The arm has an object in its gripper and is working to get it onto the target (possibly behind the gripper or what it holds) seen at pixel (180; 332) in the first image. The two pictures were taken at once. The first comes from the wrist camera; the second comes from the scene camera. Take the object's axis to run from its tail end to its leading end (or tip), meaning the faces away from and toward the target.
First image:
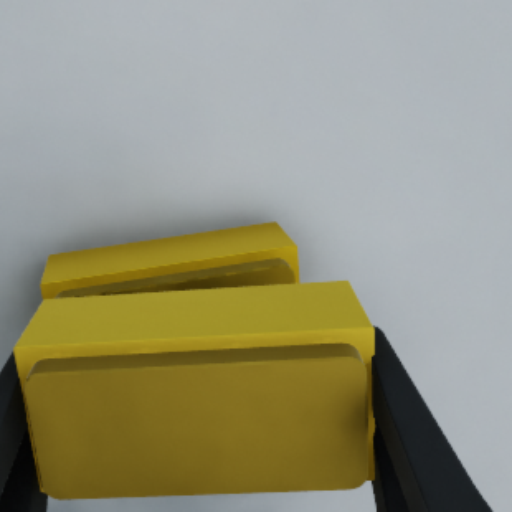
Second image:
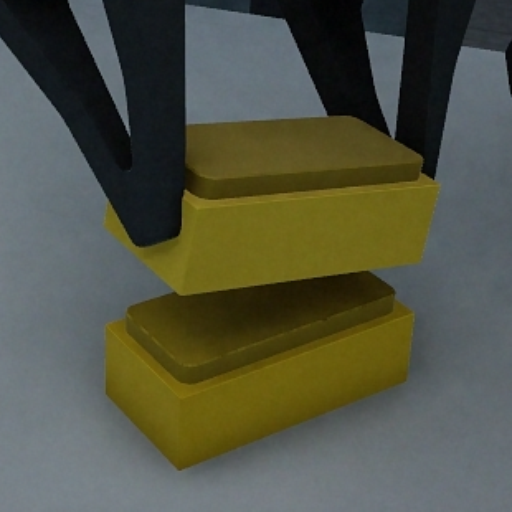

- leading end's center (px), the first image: (199, 356)
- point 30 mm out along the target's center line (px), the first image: (198, 410)
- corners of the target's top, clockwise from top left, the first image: (48, 300), (295, 262), (301, 361), (67, 400)
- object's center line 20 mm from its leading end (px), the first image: (196, 418)
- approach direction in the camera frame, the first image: [-0.12, -0.25, 0.96]
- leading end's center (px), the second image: (264, 245)
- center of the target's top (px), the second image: (262, 300)
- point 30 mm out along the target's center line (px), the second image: (269, 181)
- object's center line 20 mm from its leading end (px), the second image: (282, 160)
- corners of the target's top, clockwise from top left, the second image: (118, 307), (328, 240), (403, 292), (184, 369)
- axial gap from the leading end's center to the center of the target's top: 16.3 mm
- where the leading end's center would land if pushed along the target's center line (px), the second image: (260, 308)
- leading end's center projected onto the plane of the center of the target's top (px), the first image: (189, 320)

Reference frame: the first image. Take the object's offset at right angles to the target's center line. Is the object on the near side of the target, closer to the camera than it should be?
Yes

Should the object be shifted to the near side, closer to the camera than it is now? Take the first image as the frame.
No

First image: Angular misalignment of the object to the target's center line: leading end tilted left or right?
right

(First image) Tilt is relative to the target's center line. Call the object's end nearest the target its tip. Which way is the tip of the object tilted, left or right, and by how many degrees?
Right, 10 degrees
